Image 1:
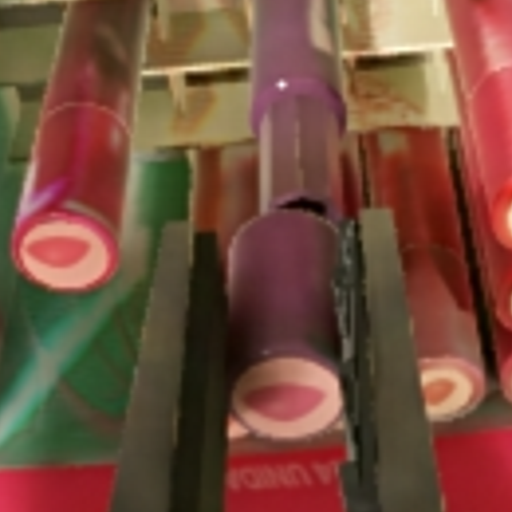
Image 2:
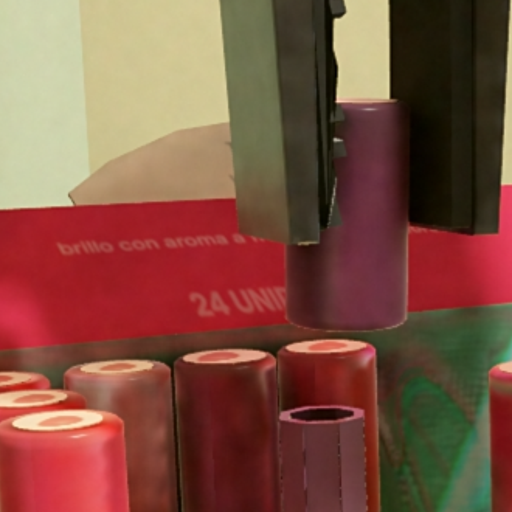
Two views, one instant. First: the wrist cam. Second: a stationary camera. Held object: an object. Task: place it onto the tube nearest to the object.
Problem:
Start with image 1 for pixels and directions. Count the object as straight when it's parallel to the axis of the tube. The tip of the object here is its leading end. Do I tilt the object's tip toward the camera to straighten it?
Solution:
Yes.
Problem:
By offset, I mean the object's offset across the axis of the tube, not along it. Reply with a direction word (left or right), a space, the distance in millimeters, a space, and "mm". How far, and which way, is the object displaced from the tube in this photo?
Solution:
left 2.2 mm
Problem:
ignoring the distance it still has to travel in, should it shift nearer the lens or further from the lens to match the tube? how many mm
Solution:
further from the lens, 5.7 mm
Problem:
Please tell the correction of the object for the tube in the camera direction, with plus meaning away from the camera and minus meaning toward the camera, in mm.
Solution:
+5.7 mm
